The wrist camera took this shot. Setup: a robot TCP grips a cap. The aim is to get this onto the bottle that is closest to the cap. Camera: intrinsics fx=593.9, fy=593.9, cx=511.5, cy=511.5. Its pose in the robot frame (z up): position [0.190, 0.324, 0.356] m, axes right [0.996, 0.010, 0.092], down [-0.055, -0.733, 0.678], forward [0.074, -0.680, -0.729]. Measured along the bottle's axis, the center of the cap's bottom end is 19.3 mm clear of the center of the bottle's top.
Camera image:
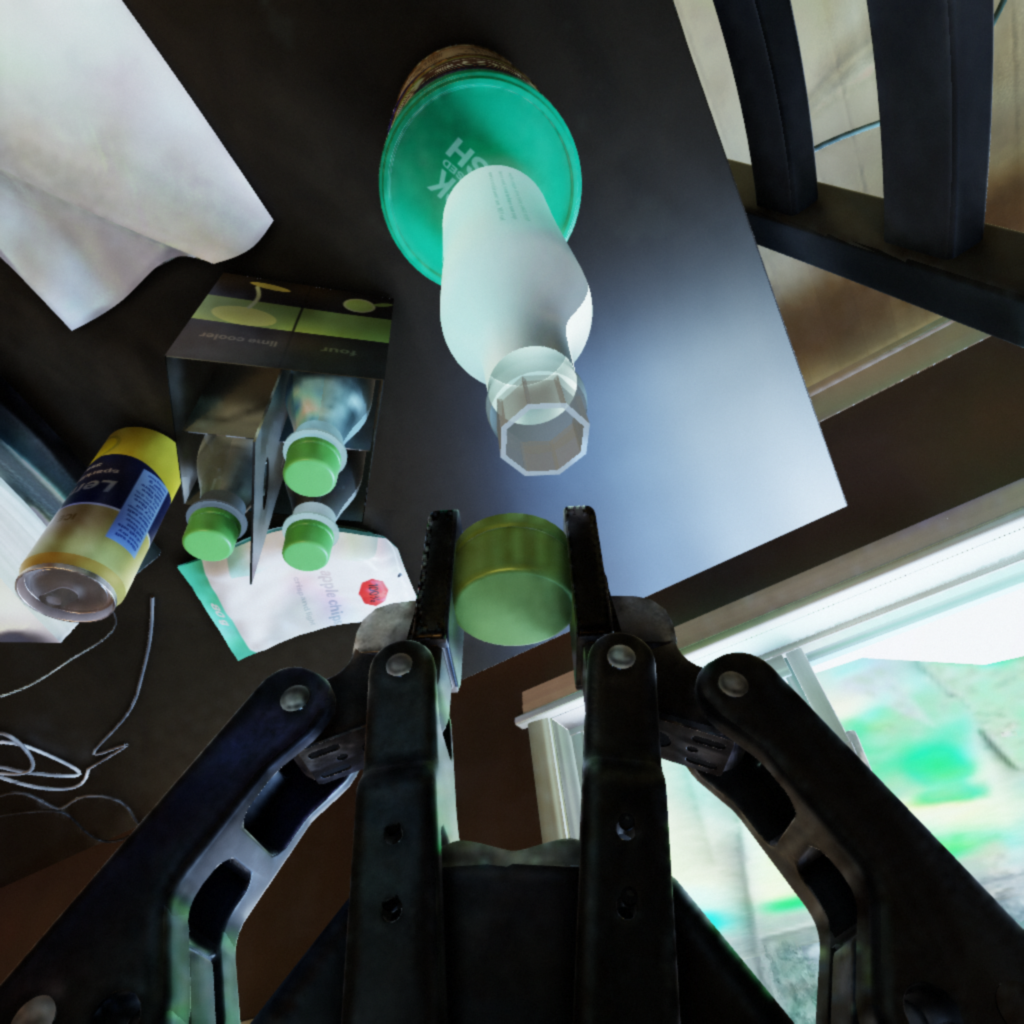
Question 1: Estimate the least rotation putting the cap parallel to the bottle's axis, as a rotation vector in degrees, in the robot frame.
[0, 5, 0]
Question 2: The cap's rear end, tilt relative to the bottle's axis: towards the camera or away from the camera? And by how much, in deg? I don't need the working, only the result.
Towards, 1°
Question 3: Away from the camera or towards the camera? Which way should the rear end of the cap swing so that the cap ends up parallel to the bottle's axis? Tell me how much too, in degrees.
Away, 1°
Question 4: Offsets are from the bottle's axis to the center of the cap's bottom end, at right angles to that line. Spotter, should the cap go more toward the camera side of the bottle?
Yes
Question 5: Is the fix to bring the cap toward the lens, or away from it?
Toward the lens, 16.5 mm.
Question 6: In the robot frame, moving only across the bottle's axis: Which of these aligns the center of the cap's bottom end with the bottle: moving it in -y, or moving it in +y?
+y
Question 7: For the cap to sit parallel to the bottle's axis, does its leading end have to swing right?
No
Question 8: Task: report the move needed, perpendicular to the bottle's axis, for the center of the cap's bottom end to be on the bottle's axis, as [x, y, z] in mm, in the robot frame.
[9.1, 18.1, 0.0]
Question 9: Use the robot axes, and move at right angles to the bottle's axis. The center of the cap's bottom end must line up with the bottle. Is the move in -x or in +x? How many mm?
+x, 9.1 mm
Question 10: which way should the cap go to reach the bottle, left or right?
right
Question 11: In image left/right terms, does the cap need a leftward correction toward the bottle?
No
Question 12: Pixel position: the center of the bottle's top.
[544, 441]
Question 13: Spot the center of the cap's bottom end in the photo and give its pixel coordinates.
[513, 555]
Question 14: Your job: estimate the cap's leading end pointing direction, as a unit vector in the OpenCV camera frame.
[-0.01, -0.68, 0.73]
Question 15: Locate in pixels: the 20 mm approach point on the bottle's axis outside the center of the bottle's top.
[556, 497]
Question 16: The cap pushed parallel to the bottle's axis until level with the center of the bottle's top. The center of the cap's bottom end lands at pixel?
[506, 500]
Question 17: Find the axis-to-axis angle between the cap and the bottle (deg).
5°
